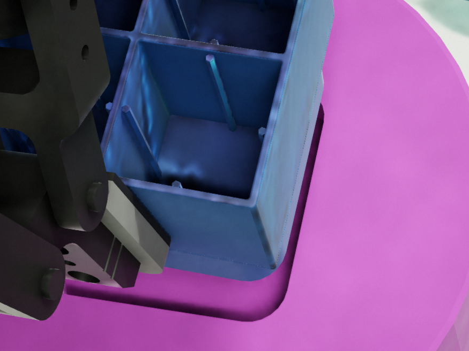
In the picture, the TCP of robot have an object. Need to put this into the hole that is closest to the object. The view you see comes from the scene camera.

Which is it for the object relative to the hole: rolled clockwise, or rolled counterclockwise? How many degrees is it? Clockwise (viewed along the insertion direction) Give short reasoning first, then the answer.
Across its leading end, its midline runs from [68, 131] to [305, 169]
Matched to the hole, that would run from [68, 132] to [305, 168]
So it's rolled about 1° clockwise
=> 1° clockwise
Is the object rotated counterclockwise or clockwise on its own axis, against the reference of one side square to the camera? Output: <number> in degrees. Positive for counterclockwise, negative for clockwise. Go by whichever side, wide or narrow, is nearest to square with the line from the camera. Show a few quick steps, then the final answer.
Across its leading end, its midline runs from [68, 131] to [305, 169]
Square to the camera, that would run from [69, 199] to [298, 101]
So it's rolled about 35° clockwise
=> -35
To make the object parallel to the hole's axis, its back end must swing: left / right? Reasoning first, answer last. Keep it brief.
Leading end at [184, 150]
50 mm back along its center line: [140, 47]
If it were straight, that would be at [117, 43]
The difference has a component of 23.0 px right
At about 4.86 px/mm, that's 23.0 / 4.86 = 4.7 mm
Its back end leans asin(4.7 / 50) = 5° that way, so its leading end points left
=> Left
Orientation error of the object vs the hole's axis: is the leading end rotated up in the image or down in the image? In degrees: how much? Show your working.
Leading end at [184, 150]
50 mm back along its center line: [140, 47]
If it were straight, that would be at [117, 43]
The difference has a component of 5.3 px down in the image
At about 4.36 px/mm, that's 5.3 / 4.36 = 1.2 mm
Its back end leans asin(1.2 / 50) = 1° that way, so its leading end points up in the image
=> 1° up
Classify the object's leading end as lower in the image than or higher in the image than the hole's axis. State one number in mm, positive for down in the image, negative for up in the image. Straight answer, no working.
-6.2
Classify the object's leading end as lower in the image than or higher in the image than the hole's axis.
Higher
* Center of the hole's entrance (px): [184, 188]
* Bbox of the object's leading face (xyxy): [33, 27, 330, 288]
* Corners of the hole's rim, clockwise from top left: [101, 68], [330, 89], [279, 327], [35, 289]
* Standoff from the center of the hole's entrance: 8.2 mm
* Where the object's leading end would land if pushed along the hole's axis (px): [193, 164]
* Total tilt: 6°
